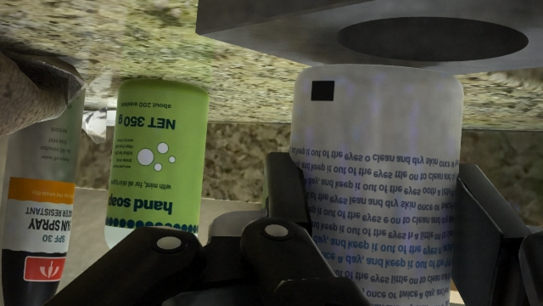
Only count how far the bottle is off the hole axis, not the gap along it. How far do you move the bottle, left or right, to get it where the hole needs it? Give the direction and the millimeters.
10 mm right
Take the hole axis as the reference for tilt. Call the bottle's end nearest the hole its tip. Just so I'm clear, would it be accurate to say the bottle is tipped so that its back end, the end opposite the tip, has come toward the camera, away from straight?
No
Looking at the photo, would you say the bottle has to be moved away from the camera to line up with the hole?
No
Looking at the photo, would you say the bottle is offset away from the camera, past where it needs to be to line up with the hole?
Yes
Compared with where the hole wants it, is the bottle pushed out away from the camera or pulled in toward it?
Pushed out
